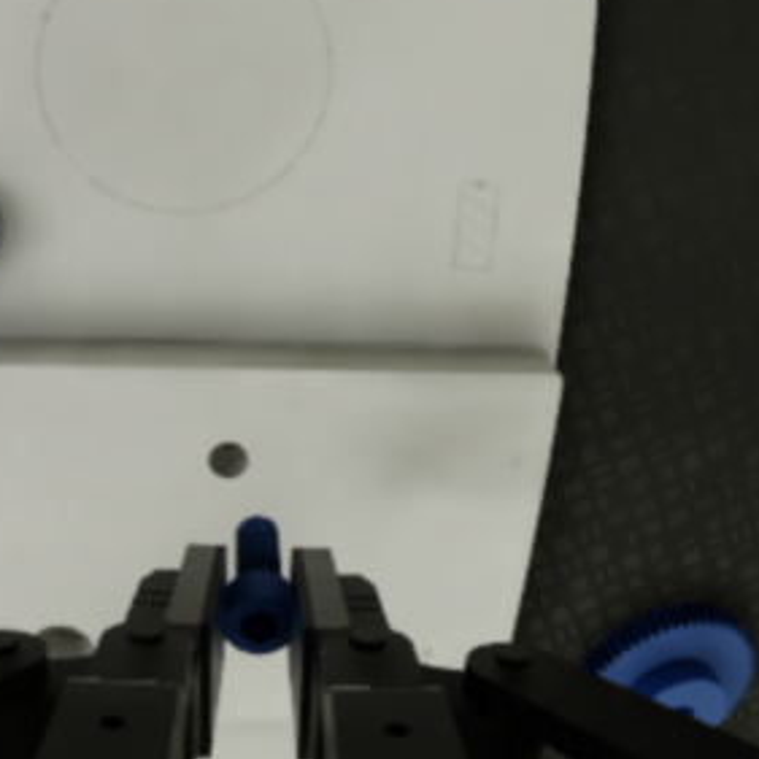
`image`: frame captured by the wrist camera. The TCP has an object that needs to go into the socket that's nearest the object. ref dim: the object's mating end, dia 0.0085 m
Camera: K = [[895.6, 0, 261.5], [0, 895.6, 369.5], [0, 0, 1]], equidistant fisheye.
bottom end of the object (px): x=257, y=532
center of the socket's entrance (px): x=228, y=461
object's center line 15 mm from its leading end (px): x=258, y=578
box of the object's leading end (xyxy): [235, 514, 278, 549]
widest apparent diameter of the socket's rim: 40 px
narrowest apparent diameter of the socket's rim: 35 px
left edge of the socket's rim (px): x=208, y=460
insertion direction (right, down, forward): [-0.01, -0.40, 0.92]
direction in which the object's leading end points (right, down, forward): [-0.02, -0.40, 0.91]
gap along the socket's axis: 32.0 mm
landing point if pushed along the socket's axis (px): x=256, y=452
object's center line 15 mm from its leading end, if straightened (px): x=257, y=578
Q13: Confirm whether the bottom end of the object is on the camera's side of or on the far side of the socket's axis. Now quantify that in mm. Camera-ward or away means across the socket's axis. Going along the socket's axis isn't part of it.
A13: 2.5 mm to the camera's side
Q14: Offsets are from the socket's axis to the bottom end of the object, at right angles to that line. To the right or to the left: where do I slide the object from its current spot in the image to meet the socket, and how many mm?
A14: To the left, 6.3 mm
